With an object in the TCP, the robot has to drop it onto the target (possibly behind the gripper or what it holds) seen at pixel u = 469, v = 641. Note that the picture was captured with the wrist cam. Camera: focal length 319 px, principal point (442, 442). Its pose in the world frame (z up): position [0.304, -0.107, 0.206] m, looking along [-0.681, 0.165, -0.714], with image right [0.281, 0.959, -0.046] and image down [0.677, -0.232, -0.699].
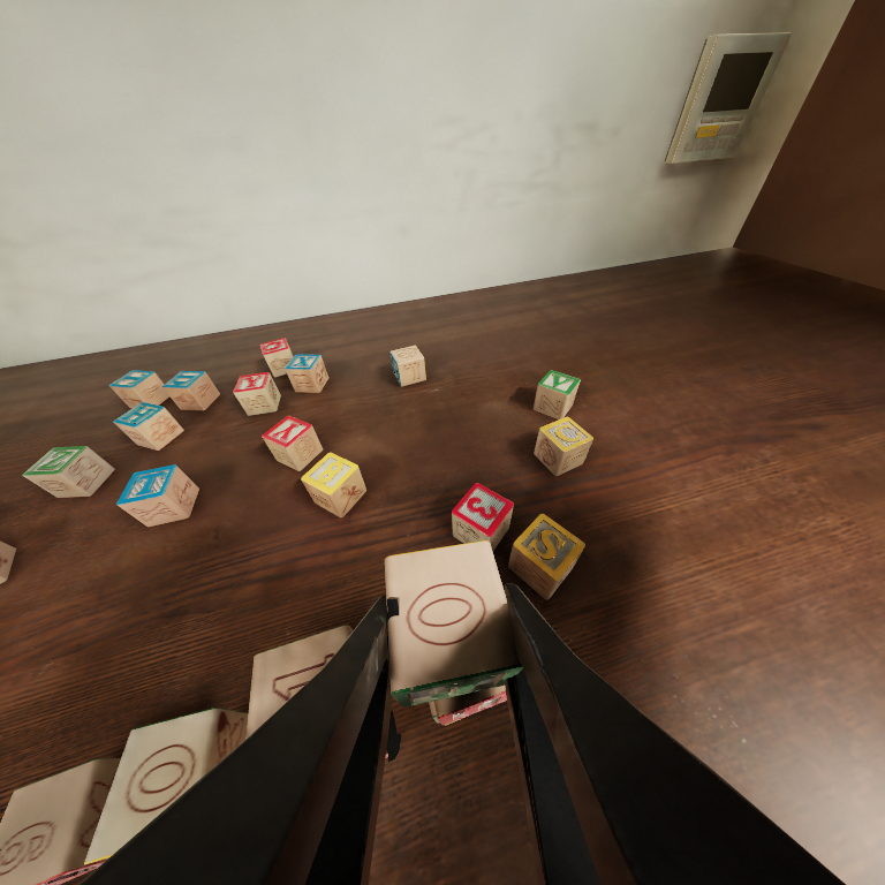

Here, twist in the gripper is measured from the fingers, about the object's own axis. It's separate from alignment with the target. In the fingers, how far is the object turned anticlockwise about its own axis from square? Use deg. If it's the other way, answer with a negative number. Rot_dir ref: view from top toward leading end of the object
8
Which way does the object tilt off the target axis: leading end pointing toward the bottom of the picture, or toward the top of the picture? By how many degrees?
0 deg
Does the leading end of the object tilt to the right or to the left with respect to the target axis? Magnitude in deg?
3 deg left
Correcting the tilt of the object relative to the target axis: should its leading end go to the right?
yes
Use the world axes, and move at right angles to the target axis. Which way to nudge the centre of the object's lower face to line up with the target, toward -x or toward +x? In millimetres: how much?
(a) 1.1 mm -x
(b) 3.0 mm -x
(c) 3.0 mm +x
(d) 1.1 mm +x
c
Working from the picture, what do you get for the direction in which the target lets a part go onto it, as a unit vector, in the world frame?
[0.00, 0.00, -1.00]
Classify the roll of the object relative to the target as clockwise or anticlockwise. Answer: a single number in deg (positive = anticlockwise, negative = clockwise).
-7
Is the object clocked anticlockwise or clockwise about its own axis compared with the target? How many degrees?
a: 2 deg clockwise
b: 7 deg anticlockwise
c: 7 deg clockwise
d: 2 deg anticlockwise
c
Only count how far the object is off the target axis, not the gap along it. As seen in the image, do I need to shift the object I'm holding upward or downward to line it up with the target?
downward
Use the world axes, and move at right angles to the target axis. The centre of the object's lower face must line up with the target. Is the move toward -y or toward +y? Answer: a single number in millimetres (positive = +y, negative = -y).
6.7
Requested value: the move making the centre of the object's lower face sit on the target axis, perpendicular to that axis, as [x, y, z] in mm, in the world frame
[3.0, 6.7, 0.0]
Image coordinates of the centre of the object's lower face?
(446, 635)
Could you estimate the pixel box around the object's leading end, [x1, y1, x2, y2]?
[394, 579, 506, 708]
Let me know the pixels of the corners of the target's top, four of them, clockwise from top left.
(414, 607), (494, 580), (534, 682), (438, 719)
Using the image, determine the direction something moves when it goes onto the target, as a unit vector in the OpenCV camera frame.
[0.05, 0.70, 0.71]
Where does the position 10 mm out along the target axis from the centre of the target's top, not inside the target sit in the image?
(470, 633)
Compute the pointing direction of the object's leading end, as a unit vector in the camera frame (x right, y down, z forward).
[-0.01, 0.69, 0.72]
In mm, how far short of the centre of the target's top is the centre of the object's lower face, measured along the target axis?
Hard to tell when looking along the axis: roughly 0 to 10 mm. A look from the side would help.
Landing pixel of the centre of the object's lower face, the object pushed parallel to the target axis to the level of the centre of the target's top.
(446, 638)
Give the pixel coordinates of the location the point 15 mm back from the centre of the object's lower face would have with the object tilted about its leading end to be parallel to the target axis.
(444, 621)
